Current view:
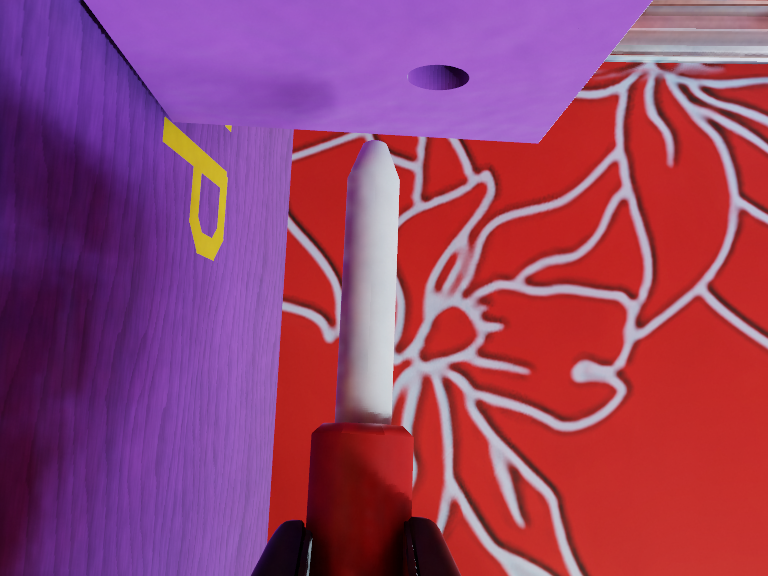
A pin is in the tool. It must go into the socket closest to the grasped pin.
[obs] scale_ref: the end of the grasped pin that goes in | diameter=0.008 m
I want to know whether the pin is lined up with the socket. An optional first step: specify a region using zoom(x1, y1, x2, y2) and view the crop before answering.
zoom(200, 0, 600, 400)
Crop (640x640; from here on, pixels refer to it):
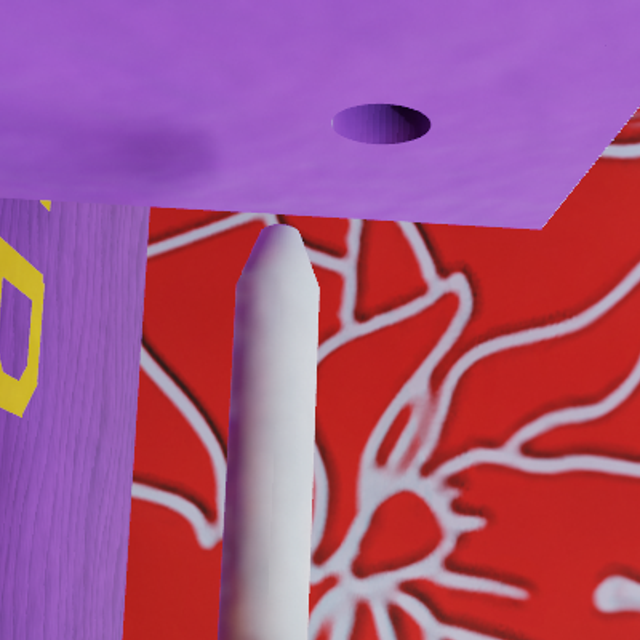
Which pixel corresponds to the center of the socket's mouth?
(380, 124)
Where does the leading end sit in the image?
(280, 230)
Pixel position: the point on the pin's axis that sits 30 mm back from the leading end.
(267, 534)
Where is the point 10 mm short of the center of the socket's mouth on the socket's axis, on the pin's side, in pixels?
(376, 227)
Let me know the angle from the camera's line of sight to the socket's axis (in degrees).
67 degrees
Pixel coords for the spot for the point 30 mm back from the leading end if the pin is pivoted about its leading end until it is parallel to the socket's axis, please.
(264, 539)
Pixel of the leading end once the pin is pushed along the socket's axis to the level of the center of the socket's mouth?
(284, 136)
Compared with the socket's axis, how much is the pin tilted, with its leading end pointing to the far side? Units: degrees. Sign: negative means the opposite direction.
7
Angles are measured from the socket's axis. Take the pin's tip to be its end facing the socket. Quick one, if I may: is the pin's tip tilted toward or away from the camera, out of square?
Away
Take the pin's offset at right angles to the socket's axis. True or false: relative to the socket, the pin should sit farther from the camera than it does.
False
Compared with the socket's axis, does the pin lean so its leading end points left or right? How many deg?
left, 1 degree
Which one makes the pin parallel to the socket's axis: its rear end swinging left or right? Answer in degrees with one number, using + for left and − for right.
1
